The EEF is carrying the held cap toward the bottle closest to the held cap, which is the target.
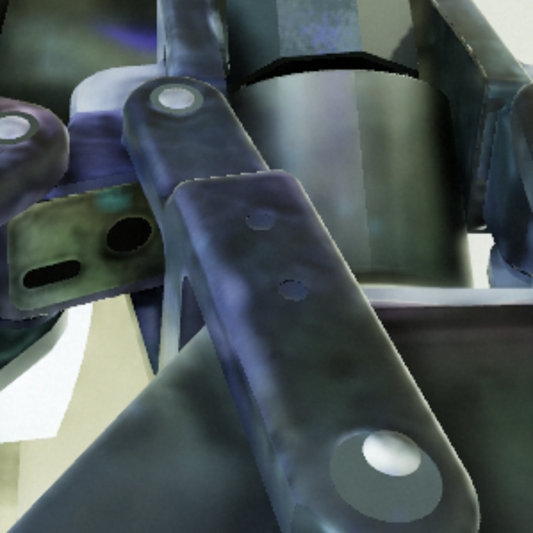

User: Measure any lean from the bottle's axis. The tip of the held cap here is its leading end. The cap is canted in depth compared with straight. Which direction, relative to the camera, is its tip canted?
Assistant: Toward the camera
